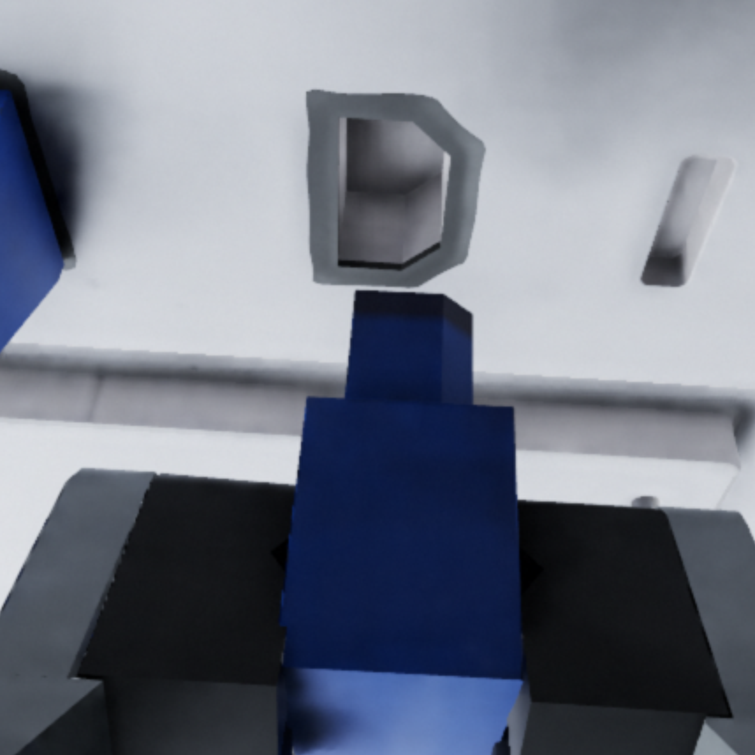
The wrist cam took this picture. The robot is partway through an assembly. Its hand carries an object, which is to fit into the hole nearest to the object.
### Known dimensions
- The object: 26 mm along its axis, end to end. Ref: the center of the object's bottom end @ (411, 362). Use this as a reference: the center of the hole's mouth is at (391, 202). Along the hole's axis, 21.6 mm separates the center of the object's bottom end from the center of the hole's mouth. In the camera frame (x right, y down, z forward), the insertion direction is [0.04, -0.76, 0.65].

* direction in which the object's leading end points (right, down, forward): [0.05, -0.78, 0.62]
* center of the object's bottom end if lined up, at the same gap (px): (379, 393)
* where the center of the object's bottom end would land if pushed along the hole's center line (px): (419, 169)
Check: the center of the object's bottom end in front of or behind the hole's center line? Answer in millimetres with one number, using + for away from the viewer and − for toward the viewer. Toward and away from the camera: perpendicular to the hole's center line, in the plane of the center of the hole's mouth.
-4.1
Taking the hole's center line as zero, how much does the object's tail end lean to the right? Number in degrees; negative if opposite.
0
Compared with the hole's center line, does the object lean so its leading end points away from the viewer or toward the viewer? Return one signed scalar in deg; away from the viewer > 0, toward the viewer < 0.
-2
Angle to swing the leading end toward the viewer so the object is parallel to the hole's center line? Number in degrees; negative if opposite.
-2
